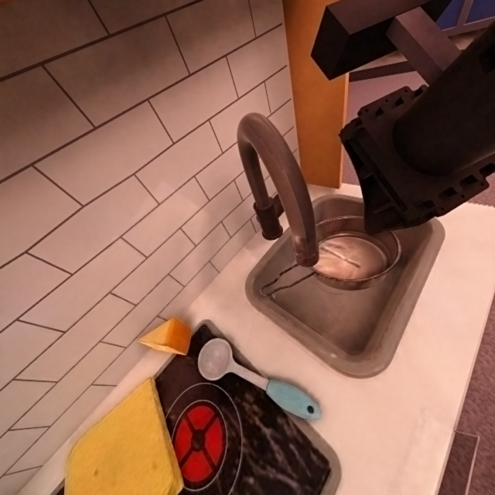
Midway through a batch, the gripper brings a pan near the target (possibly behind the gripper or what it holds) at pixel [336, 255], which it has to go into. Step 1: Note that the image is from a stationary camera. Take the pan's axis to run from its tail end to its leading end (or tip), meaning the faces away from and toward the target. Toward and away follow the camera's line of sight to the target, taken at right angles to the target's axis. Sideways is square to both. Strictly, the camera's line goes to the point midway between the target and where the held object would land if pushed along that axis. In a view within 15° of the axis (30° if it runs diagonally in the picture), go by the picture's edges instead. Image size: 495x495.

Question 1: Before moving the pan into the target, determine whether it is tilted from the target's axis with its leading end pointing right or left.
right
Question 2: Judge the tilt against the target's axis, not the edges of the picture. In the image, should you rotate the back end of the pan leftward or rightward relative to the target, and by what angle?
Rightward, 3°
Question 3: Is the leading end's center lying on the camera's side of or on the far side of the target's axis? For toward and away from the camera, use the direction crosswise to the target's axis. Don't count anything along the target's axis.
camera's side
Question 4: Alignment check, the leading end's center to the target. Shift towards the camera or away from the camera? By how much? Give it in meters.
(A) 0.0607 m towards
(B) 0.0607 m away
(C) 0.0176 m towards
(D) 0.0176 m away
D
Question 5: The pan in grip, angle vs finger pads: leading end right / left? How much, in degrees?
right, 3 degrees
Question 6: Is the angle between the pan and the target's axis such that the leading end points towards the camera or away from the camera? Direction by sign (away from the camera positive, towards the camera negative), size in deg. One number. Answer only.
-4
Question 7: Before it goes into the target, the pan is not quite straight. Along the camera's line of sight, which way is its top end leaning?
Away from the camera
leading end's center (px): (345, 260)
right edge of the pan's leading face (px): (388, 263)
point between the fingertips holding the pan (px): (369, 230)
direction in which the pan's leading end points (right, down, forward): [0.34, 0.67, 0.66]
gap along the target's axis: 0.0165 m
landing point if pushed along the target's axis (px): (344, 267)
